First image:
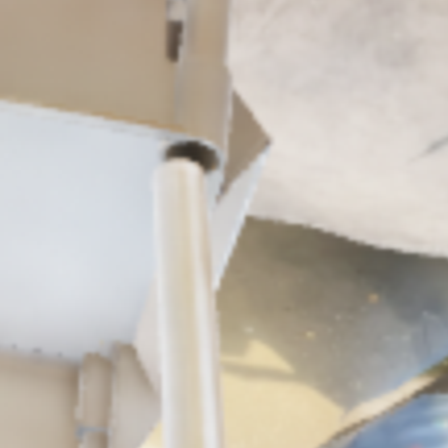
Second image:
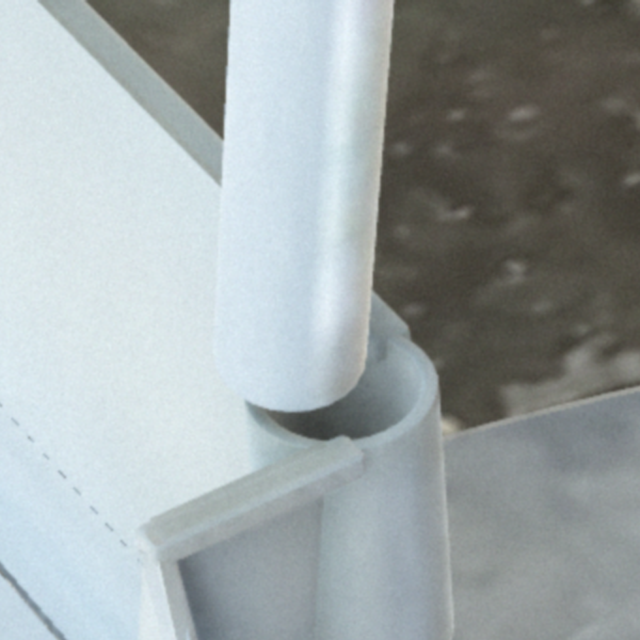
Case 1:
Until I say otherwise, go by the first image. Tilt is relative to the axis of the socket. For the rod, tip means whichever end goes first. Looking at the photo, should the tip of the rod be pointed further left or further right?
It should be pointed further right.
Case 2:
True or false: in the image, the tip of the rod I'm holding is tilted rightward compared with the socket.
False
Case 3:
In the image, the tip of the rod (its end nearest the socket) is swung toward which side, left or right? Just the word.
left
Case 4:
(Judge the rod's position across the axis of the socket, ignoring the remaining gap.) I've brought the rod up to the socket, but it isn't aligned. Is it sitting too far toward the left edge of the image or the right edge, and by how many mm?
The left edge, 3.1 mm
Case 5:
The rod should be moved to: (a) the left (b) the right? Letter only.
b
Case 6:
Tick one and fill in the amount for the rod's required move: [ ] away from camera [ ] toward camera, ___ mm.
Toward camera, 3.4 mm
